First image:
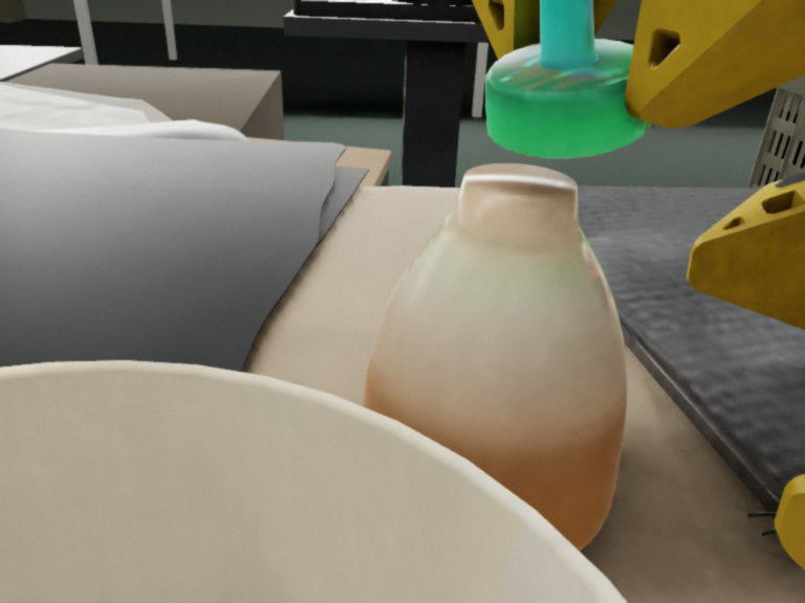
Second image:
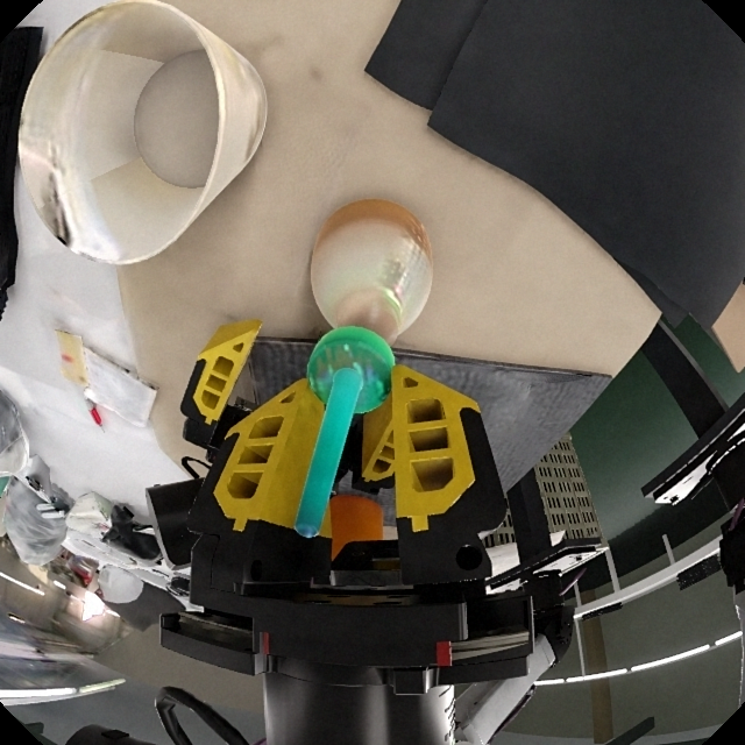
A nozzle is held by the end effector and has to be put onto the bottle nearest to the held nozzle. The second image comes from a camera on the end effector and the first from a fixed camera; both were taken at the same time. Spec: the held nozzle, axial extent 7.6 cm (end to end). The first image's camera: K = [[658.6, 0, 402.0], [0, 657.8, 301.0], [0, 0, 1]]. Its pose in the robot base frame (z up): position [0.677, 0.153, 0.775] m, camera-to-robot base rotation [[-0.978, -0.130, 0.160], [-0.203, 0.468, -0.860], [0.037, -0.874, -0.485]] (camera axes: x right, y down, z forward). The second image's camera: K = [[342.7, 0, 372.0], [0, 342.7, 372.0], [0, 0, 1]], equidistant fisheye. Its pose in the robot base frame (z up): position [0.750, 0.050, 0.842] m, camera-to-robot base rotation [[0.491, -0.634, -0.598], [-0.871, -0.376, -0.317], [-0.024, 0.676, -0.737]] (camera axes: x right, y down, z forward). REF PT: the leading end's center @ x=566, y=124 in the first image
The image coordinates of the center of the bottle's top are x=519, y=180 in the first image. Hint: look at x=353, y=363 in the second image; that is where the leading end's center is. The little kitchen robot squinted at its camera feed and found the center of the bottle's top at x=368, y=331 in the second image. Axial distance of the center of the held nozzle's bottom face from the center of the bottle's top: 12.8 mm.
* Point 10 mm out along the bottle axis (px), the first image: x=525, y=133
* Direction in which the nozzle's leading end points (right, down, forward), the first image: [0.14, 0.79, 0.60]
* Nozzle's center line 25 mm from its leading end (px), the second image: x=341, y=401
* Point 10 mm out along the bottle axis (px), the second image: x=367, y=346
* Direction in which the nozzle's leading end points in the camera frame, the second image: [0.11, -0.50, 0.86]
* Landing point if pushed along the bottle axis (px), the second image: x=355, y=343
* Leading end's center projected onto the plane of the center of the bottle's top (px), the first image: x=557, y=186
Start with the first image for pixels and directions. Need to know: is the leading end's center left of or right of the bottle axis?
Right
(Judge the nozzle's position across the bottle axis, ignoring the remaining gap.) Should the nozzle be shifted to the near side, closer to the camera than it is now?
No
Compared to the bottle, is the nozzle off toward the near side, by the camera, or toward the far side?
Toward the near side, 1.3 mm.
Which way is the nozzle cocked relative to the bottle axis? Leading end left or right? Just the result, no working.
Right
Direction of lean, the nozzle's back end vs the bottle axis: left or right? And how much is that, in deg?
8° left
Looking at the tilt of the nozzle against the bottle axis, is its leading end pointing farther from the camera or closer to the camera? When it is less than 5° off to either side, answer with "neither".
Farther
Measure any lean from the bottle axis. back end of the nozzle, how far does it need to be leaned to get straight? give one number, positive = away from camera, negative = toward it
+11°
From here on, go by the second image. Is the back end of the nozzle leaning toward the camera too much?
Yes
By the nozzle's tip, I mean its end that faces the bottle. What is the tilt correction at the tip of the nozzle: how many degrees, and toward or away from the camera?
12° toward the camera
